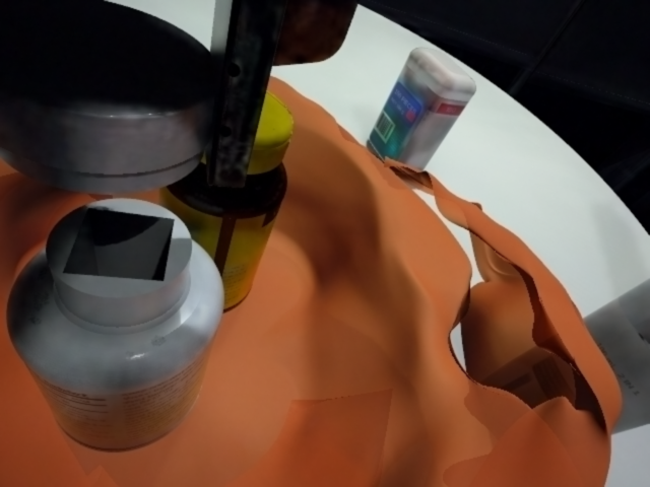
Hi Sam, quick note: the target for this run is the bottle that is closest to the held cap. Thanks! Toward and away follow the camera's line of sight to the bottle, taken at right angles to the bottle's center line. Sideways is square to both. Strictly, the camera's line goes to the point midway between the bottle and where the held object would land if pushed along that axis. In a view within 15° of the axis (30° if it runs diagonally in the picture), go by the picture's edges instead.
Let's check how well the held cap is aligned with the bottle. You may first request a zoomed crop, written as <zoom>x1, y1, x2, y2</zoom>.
<zoom>0, 0, 390, 390</zoom>
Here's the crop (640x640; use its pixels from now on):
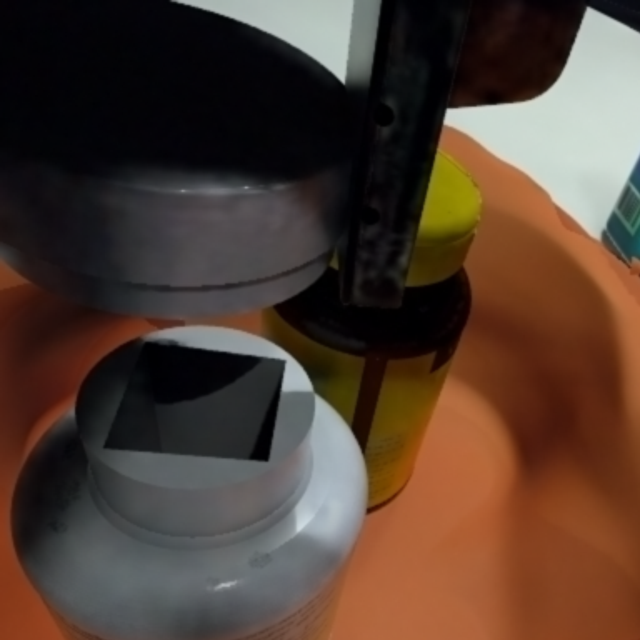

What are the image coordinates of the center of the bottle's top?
(204, 399)

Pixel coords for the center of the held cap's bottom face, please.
(178, 214)

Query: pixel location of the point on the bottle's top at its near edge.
(211, 488)

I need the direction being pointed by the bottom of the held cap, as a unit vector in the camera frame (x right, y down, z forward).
[-0.32, 0.63, 0.70]

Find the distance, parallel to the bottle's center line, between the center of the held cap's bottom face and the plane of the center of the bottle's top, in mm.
30.5 mm

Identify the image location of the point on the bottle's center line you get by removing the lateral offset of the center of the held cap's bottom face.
(194, 236)

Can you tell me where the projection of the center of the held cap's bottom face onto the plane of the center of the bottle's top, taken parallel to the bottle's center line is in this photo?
(192, 380)

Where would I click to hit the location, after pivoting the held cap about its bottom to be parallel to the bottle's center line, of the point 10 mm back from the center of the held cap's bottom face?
(172, 136)

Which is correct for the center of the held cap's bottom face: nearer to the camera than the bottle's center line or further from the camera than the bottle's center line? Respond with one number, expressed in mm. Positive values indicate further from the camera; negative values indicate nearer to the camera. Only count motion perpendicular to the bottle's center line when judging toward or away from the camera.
4.0
